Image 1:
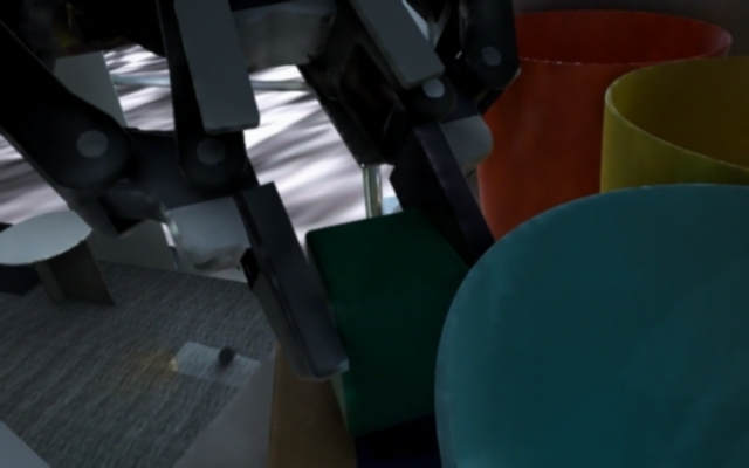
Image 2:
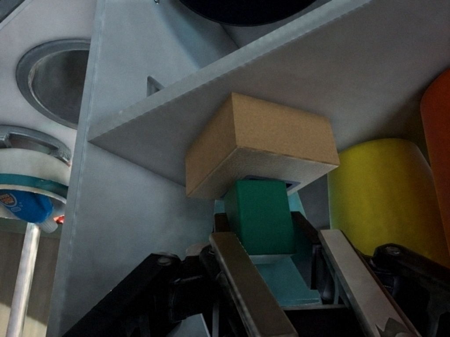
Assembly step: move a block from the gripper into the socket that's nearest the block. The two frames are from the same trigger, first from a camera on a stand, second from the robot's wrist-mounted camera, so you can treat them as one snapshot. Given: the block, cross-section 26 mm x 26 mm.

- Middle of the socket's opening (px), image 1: x=425, y=399
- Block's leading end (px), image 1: x=389, y=377
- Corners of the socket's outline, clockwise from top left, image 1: x=361, y=362, x=468, y=349, x=502, y=443, x=373, y=461
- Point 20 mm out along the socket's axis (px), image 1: x=425, y=334
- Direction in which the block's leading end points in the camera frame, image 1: [0.05, 0.84, 0.54]
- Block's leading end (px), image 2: x=253, y=189
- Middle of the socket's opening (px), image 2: x=259, y=190
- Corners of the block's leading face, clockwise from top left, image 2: x=235, y=178, x=286, y=180, x=267, y=198, x=222, y=197
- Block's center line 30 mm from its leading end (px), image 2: x=259, y=247
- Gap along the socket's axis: 2.3 mm
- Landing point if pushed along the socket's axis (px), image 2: x=252, y=185
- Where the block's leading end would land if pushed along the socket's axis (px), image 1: x=389, y=384
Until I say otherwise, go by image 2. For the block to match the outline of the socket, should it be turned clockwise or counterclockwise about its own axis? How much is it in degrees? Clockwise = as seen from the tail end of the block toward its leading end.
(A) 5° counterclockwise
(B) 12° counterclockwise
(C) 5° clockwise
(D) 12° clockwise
D
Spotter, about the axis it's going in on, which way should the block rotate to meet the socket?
Clockwise
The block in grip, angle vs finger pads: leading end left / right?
Left
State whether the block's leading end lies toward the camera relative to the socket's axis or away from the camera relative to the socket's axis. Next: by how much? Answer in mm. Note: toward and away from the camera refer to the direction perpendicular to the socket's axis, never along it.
Toward, 8.8 mm
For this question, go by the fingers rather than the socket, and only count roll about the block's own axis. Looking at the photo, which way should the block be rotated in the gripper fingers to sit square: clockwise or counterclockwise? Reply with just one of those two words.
counterclockwise
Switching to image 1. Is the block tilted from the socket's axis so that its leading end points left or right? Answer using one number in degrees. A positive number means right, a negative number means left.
-1
